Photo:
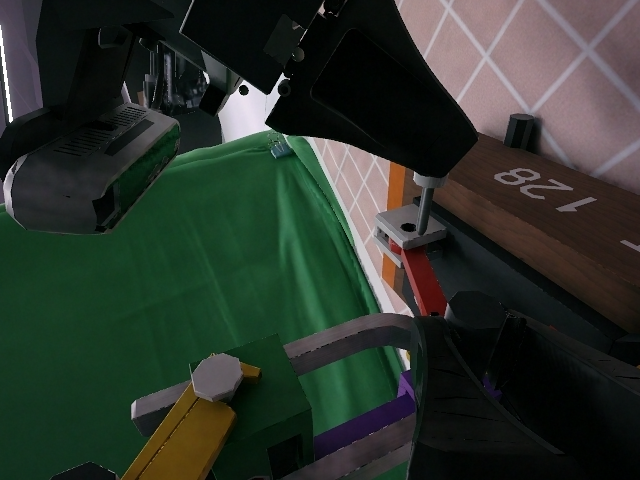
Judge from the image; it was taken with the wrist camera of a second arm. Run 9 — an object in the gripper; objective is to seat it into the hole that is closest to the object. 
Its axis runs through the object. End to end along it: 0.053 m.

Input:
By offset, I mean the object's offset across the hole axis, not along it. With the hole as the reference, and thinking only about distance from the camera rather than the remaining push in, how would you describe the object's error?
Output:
Closer to the camera than the target
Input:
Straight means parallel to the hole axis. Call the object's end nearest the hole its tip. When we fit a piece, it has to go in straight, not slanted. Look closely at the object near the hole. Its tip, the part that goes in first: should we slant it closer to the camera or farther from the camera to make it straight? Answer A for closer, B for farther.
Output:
B
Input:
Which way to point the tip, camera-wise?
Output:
Away from the camera.
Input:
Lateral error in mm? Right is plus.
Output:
5.5 mm
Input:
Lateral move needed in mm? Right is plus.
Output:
-5.5 mm
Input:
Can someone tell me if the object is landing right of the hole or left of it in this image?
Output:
It's landing right of it.
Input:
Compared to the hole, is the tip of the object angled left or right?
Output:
Left.
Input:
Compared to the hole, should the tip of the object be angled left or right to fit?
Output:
Right.
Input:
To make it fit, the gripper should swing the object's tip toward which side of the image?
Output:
Right
